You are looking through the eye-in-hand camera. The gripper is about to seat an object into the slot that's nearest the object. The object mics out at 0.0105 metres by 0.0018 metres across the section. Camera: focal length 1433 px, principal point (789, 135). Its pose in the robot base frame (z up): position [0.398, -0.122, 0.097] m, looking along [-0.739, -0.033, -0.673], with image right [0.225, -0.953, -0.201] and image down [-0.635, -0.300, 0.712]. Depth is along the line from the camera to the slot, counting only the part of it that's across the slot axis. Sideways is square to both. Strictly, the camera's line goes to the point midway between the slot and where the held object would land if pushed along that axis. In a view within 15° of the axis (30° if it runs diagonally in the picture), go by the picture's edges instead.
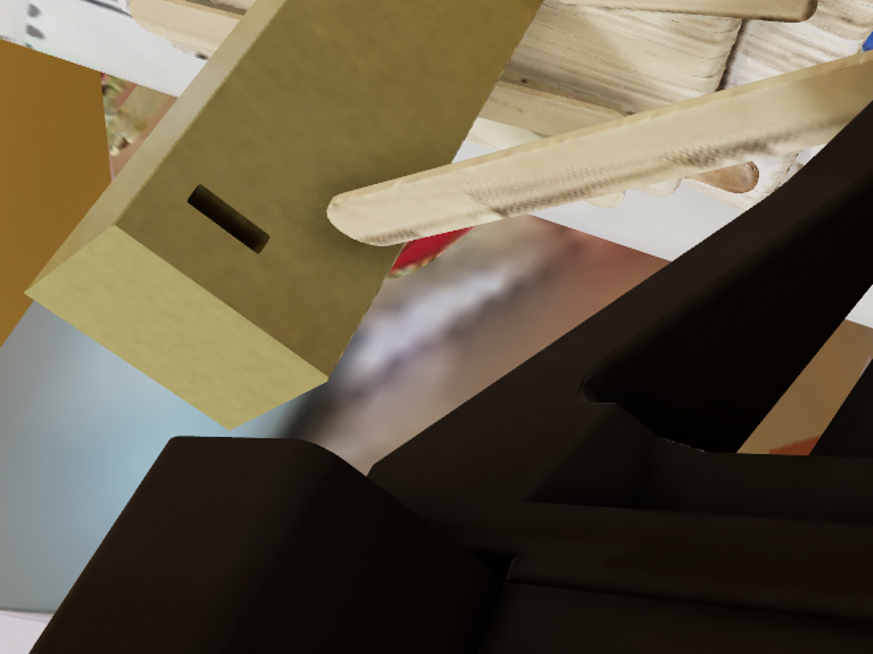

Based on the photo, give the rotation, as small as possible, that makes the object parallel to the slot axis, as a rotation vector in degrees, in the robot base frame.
[2, 3, 11]
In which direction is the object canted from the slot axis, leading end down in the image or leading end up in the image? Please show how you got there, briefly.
Leading end at (341, 225)
50 mm back along its center line: (609, 158)
If it were straight, that would be at (565, 86)
The difference has a component of 85.0 px down in the image
At about 8.48 px/mm, that's 85.0 / 8.48 = 10.0 mm
Its back end leans asin(10.0 / 50) = 12° that way, so its leading end points up in the image
=> Up
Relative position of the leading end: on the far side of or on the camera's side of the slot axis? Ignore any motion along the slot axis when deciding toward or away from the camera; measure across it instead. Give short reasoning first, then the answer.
Leading end at (341, 225), slot at (229, 219)
Gap along the axis ≈ 11.5 mm
Pushed straight in, it lands at (299, 252)
Its miss has a component of 37.7 px away from the camera
Scale that way ≈ 6.22 px/mm
Offset = 37.7 / 6.22 = 6.1 mm
=> Far side
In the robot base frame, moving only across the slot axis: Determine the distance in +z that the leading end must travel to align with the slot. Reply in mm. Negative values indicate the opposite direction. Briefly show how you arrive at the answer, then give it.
Move down in the image ≈ -9.2 mm, along [-0.51, -0.77, 0.39]
Move away from the camera ≈ -6.1 mm, along [-0.21, -0.32, -0.92]
z: -9.2 × 0.39 + -6.1 × -0.92 = 2.0 mm
=> +2.0
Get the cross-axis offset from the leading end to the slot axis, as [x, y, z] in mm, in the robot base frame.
[6.0, 9.0, 2.0]
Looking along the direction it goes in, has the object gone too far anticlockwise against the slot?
Yes
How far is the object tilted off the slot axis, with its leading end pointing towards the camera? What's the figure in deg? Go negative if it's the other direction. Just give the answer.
0
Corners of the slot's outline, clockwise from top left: (199, 183), (271, 236), (258, 255), (185, 201)
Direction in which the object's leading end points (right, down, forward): [-0.81, 0.20, 0.55]
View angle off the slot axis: 33 deg
